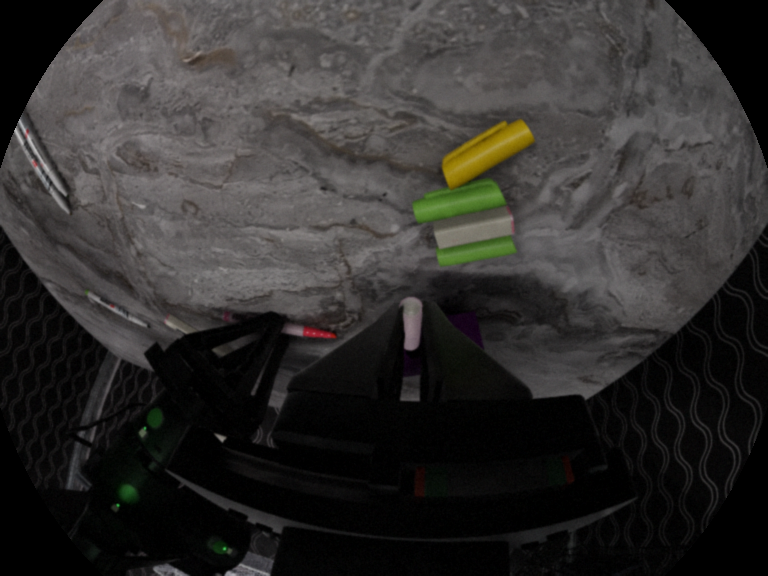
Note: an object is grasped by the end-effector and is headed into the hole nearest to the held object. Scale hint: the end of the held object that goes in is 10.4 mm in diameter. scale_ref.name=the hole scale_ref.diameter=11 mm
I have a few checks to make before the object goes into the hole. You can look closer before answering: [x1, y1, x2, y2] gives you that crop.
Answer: [360, 290, 460, 390]
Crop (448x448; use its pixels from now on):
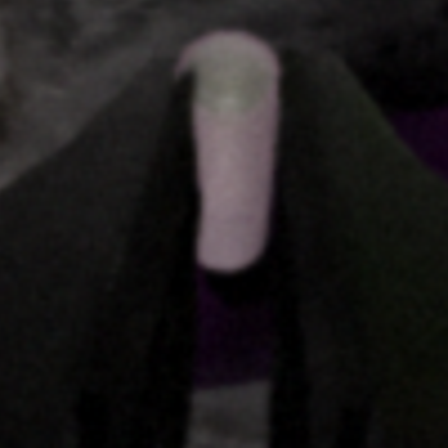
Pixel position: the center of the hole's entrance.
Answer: [243, 265]
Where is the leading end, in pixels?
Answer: [225, 232]
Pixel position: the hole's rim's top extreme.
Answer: [241, 224]
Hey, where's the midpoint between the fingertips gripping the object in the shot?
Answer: [232, 116]
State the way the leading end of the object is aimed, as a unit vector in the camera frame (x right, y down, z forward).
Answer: [0.08, 0.54, 0.84]
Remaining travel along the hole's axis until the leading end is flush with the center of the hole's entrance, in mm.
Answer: Can't tell exactly when looking along the axis: about 0 to 12 mm. A look from the side would help.
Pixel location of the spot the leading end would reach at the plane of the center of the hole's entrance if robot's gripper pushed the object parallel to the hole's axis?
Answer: [224, 248]
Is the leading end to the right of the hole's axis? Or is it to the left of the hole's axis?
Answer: Left
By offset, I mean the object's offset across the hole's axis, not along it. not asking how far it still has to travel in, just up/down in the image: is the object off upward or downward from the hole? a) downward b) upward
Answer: b
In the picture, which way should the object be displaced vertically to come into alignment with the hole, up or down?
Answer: Down
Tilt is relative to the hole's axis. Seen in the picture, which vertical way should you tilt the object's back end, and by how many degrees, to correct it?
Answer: Down, 7°
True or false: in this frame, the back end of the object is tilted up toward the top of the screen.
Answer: True
